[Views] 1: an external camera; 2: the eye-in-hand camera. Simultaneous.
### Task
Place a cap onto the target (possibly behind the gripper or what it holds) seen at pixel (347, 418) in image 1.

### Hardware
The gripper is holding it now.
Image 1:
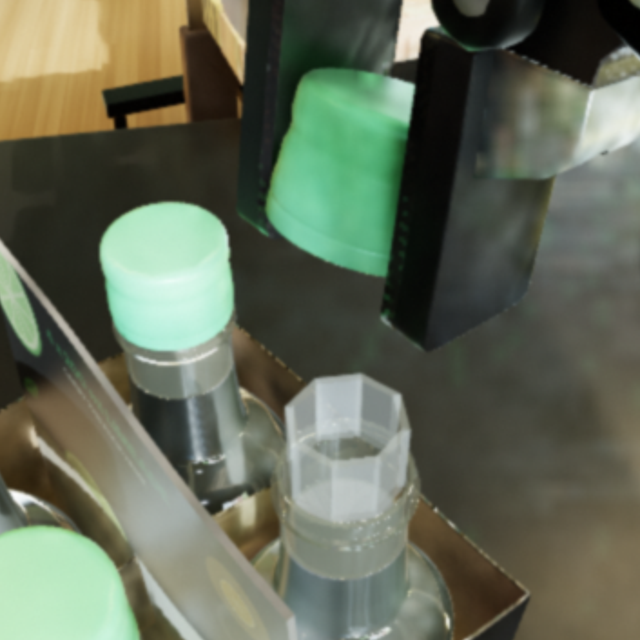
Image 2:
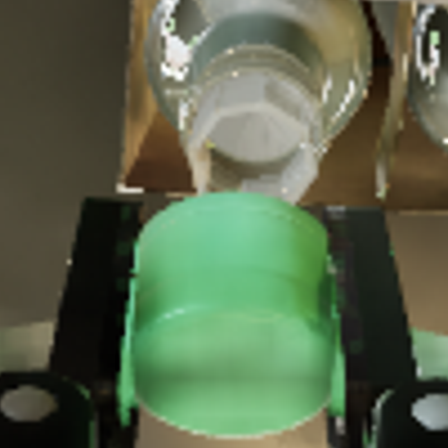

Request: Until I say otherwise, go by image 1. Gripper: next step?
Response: Swing the cap's rear end 15 deg to the left and 16 deg nearer to the camera, pivoting on its leading end. Then slide it straight on.
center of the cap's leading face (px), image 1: (358, 232)
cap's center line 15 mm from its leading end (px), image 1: (391, 125)
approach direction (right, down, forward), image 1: [0.03, 0.83, 0.56]
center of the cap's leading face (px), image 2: (235, 263)
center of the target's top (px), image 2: (252, 161)
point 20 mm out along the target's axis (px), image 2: (250, 209)
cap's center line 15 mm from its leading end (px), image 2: (232, 356)
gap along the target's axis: 38.4 mm
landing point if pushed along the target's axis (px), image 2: (242, 161)
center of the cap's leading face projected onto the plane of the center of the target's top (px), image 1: (353, 424)
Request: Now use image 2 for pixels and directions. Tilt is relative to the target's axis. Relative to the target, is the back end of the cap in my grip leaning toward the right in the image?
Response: Yes
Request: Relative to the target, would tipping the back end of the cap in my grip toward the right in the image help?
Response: No
